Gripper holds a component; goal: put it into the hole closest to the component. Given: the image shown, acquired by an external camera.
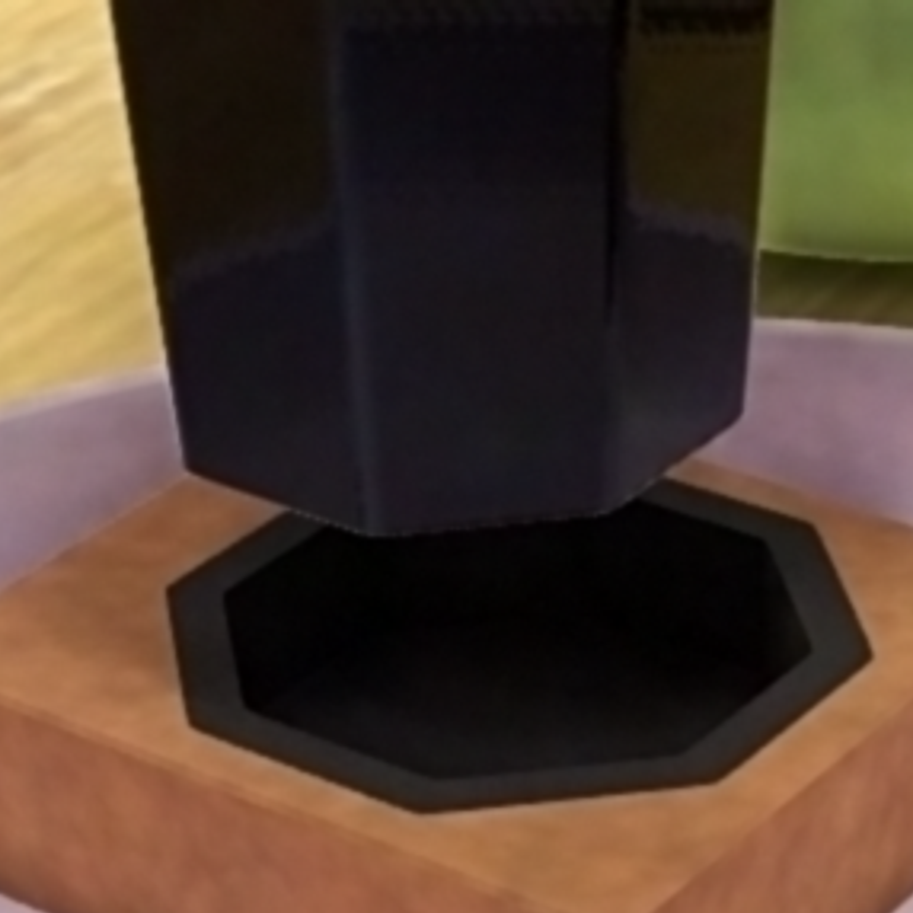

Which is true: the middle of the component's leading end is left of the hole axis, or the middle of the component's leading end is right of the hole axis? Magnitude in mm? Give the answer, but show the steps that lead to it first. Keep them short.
Leading end at [451, 397], hole at [513, 621]
Gap along the axis ≈ 26.4 mm
Pushed straight in, it lands at [460, 647]
Its miss has a component of 53.4 px left
Scale that way ≈ 10.48 px/mm
Offset = 53.4 / 10.48 = 5.1 mm
Answer: left, 5.1 mm
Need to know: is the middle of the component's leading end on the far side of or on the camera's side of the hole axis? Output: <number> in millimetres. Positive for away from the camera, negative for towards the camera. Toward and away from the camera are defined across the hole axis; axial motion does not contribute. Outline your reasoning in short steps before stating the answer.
Leading end at [451, 397], hole at [513, 621]
Gap along the axis ≈ 26.4 mm
Pushed straight in, it lands at [460, 647]
Its miss has a component of 23.4 px towards the camera
Scale that way ≈ 5.25 px/mm
Offset = 23.4 / 5.25 = 4.5 mm
Answer: -4.5
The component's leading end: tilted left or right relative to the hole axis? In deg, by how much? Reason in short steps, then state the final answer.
Leading end at [451, 397]
30 mm back along its center line: [438, 91]
If it were straight, that would be at [439, 90]
The difference has a component of 1.7 px left
At about 11.42 px/mm, that's 1.7 / 11.42 = 0.1 mm
Its back end leans asin(0.1 / 30) = 0° that way
Answer: 0°
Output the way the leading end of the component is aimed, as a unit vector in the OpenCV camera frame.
[0.04, 0.84, 0.54]
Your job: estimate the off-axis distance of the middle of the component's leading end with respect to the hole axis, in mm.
6.8 mm
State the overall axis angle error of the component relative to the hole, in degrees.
1°
